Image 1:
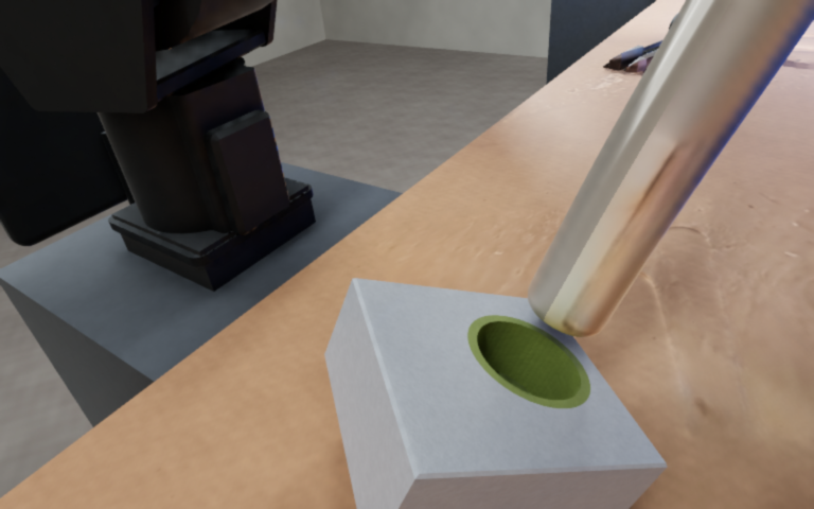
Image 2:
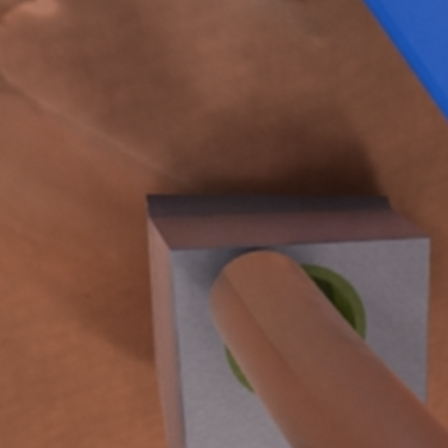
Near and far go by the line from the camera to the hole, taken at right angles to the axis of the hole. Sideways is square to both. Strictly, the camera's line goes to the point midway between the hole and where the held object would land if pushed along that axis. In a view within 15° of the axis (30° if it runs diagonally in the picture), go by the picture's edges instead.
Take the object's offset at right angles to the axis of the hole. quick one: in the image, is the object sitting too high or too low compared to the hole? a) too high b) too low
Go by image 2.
a
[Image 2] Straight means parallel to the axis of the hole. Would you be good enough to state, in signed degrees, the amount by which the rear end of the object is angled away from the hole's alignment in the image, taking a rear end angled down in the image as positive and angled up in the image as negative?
+3°
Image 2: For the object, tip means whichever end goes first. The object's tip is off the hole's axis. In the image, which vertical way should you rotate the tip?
Down
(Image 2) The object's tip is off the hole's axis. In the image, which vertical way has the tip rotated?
Up
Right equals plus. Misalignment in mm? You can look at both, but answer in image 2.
-7.7 mm
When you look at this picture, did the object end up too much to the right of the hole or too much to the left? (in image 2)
left
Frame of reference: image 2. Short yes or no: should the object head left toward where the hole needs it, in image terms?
No
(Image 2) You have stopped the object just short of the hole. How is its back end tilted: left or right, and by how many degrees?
Right, 2°
